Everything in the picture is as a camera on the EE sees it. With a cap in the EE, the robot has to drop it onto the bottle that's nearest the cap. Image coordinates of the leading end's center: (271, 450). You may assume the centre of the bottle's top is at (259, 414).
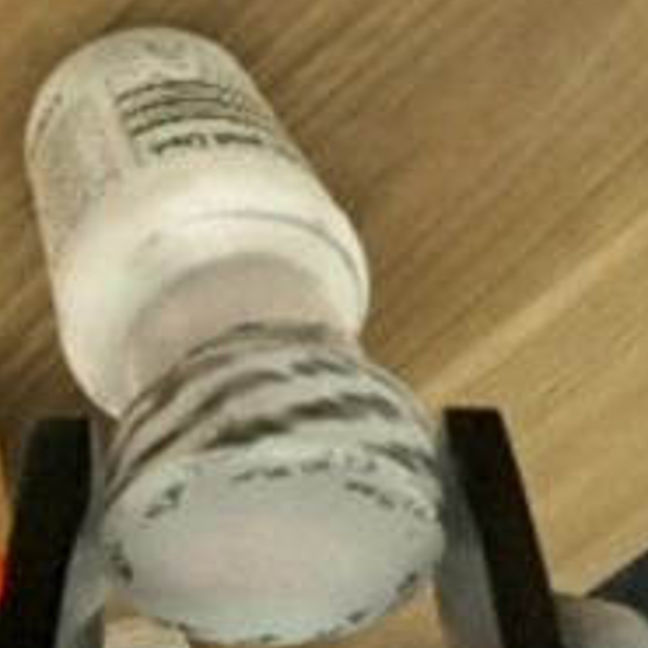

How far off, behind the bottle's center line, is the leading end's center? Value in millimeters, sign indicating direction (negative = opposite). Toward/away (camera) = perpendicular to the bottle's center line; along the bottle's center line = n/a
-0.5
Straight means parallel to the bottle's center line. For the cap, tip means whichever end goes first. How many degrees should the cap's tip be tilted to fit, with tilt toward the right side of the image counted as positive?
-14°
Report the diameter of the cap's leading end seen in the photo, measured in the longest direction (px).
310 px
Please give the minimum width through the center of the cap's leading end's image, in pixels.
208 px
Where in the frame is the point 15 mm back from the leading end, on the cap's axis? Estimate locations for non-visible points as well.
(275, 549)
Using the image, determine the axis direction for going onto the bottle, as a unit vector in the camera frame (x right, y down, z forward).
[-0.24, -0.72, 0.65]
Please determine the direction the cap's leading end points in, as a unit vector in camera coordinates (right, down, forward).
[0.01, -0.76, 0.65]
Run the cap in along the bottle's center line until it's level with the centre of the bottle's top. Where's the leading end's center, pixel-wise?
(256, 412)
